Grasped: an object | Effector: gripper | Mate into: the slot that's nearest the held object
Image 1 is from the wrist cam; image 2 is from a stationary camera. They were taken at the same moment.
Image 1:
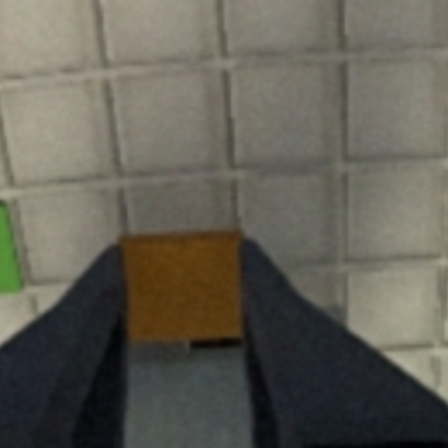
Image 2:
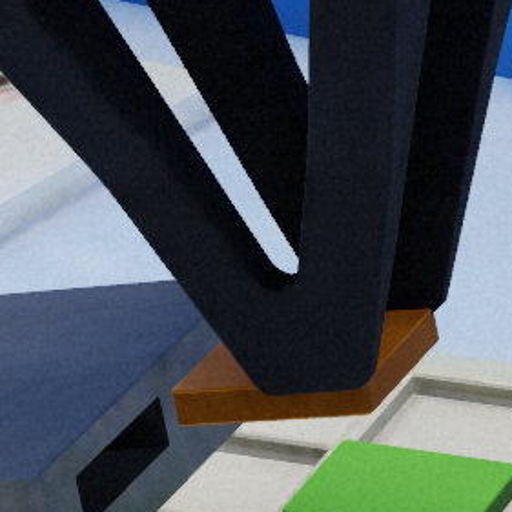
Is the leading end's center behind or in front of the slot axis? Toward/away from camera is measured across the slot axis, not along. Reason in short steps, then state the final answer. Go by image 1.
Image 1: leading end at (188, 333), slot at (246, 336)
Image 2: leading end at (210, 371), slot at (123, 460)
Let g be the gap along the axis, d the offset away from image 1's camera, and s the offset to the right in image 1
s ≈ -13.0 mm
In image 1 it looks 1.3 mm out along the axis: 0.72 g + 0.7 d + 0.03 s = 1.3
In image 2 it looks -10.3 mm across the axis (down is positive): 0.93 d + 0.36 s = -10.3
Solving: g = 8.2 mm, d = -6.0 mm
Answer: in front
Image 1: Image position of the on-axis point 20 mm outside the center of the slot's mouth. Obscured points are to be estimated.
(243, 270)
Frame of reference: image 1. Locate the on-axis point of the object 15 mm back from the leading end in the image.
(183, 280)
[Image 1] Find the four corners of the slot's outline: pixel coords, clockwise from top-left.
(186, 329), (304, 323), (307, 343), (186, 349)
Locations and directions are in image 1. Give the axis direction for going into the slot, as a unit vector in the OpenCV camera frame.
[0.12, 0.71, 0.69]
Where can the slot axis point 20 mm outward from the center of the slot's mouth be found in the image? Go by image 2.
(272, 450)
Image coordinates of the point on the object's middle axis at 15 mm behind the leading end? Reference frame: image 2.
(321, 364)
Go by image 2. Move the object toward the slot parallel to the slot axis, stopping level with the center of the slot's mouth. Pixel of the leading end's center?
(150, 375)
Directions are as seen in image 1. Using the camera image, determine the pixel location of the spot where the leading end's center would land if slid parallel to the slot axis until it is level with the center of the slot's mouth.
(191, 359)
